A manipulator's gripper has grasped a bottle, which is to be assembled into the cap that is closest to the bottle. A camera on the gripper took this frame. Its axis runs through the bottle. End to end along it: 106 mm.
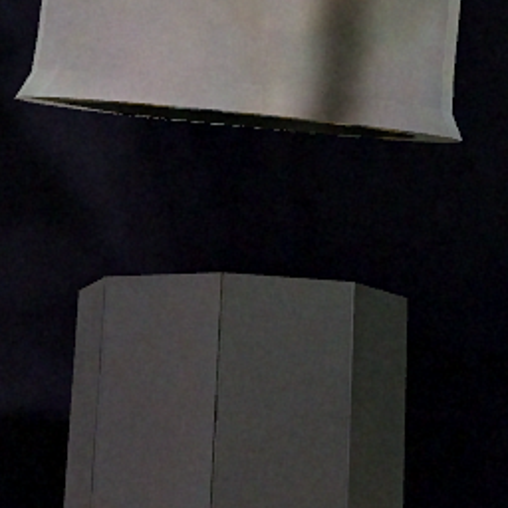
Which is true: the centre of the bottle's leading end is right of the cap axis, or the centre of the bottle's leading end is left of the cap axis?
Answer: Right
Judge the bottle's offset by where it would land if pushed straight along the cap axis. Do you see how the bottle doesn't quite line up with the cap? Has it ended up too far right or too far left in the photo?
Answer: It's ended up too far right.
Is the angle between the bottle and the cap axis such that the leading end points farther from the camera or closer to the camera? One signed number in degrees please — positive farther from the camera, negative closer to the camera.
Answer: 11
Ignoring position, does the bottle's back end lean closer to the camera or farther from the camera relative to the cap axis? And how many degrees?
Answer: 11 deg closer
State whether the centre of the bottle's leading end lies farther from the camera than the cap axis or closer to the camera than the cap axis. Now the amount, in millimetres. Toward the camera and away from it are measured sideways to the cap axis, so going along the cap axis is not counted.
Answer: Unclear from this view: somewhere between 9.0 mm closer and 4.0 mm farther. A closer look or another angle would help.
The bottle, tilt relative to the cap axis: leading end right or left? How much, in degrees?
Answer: 4 deg left
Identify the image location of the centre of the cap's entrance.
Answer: (242, 120)
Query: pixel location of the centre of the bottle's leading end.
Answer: (242, 292)
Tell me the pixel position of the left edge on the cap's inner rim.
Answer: (62, 103)
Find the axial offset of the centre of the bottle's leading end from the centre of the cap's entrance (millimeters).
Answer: 9.0
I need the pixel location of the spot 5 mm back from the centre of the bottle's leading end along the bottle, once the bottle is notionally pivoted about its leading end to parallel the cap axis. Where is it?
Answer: (233, 387)
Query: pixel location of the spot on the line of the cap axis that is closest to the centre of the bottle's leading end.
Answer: (224, 291)
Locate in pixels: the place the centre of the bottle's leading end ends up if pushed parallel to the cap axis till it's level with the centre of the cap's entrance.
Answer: (259, 122)
